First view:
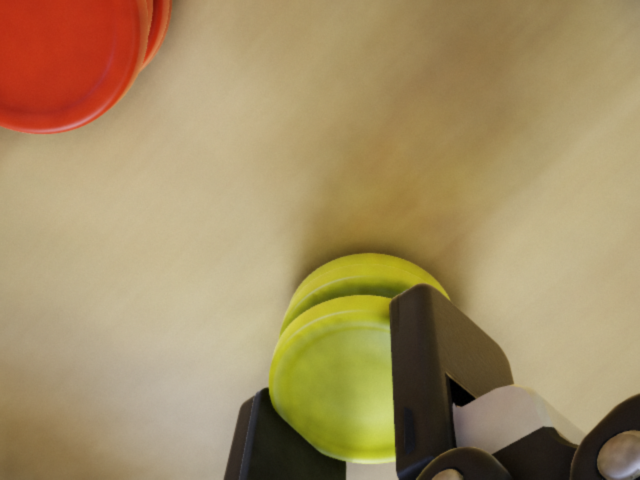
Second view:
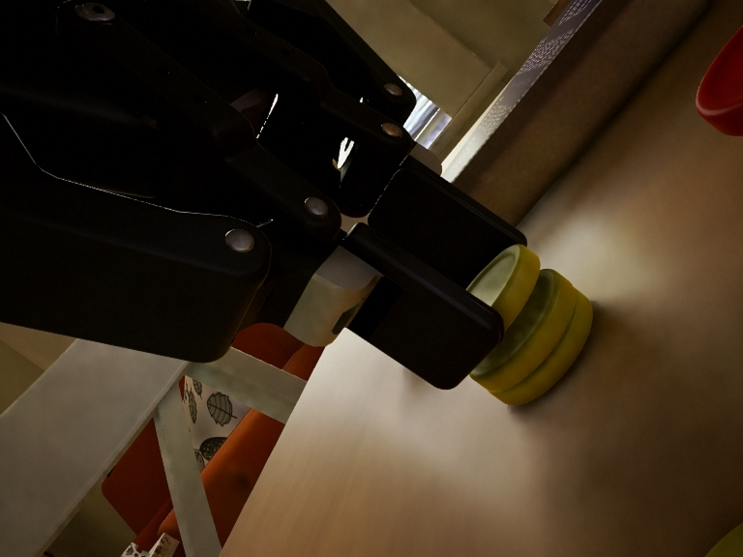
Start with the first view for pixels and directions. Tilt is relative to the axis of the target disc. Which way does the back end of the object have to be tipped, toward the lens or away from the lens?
Toward the lens
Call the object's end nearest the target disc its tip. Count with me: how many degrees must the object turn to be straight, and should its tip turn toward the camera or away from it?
4 degrees, away from the camera.
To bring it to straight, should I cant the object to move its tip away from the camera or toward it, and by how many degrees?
Tip away from the camera, 4°
